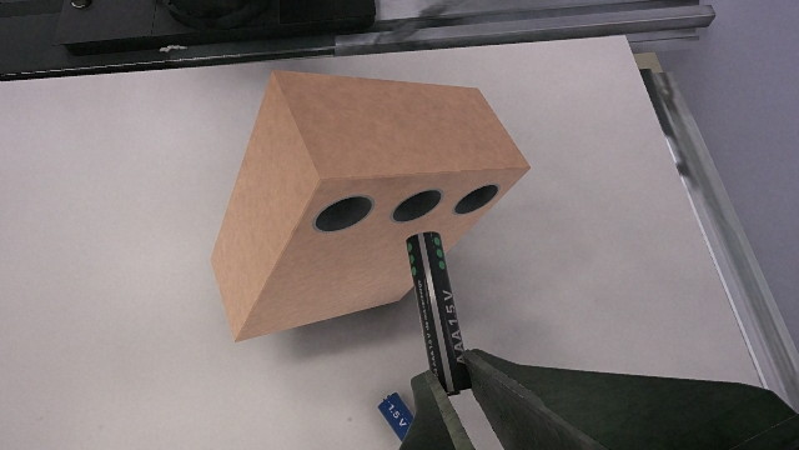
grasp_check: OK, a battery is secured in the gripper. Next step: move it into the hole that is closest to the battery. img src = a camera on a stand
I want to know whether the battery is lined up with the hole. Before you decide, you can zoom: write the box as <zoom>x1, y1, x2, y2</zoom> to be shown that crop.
<zoom>310, 180, 550, 420</zoom>
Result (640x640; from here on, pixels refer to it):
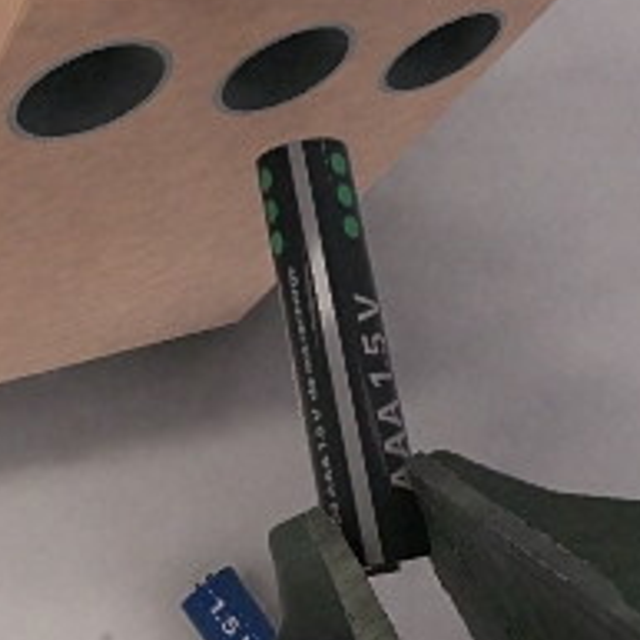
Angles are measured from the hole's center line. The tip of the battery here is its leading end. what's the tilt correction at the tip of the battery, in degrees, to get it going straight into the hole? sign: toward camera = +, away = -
-3°
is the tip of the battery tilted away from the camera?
no
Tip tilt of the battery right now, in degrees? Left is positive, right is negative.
-15°
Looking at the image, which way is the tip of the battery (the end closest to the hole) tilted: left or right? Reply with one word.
right
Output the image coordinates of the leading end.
(300, 150)
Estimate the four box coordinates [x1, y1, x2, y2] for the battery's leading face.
[254, 133, 346, 166]
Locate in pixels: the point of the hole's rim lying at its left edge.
(223, 103)
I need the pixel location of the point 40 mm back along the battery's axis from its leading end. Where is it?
(374, 529)
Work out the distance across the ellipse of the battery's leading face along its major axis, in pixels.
94 px
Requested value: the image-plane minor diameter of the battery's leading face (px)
28 px
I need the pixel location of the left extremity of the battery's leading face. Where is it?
(255, 160)
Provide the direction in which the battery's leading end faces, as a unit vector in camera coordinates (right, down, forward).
[-0.17, -0.93, 0.32]
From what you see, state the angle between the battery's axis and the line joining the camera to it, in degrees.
73 degrees
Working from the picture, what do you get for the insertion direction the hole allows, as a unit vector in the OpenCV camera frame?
[-0.41, -0.82, 0.40]
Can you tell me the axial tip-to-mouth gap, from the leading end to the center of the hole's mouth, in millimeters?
10 mm
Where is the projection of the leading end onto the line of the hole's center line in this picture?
(324, 144)
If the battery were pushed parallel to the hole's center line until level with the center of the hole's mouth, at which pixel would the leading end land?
(262, 76)
